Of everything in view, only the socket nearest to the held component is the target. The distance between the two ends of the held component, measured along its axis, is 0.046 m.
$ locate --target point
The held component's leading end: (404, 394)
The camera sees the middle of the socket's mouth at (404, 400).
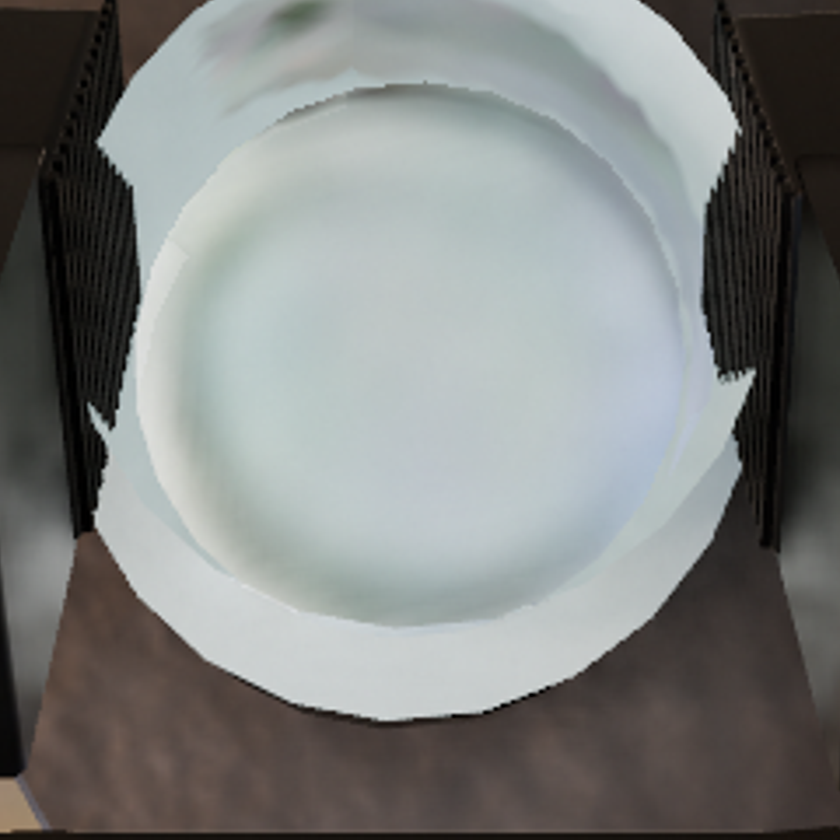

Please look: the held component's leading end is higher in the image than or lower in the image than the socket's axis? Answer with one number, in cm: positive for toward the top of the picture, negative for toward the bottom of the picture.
0.0
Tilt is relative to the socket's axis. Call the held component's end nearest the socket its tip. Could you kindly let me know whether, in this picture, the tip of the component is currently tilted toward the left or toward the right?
The tip is tilted toward the left.
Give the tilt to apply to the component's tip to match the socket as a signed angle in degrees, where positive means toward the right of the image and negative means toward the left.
+8°
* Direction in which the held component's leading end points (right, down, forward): [0.04, 0.34, 0.94]
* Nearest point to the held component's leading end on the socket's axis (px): (399, 395)
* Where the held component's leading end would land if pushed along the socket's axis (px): (409, 399)
